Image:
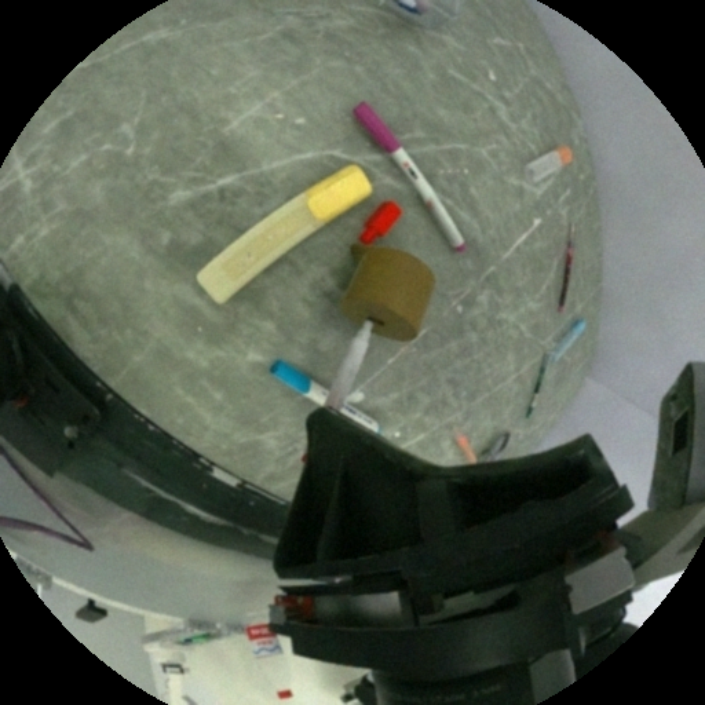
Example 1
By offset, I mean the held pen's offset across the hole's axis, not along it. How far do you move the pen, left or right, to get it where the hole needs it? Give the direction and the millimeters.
4.5 mm right
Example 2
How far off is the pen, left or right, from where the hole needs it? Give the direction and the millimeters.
4.5 mm left
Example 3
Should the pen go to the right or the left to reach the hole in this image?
The right
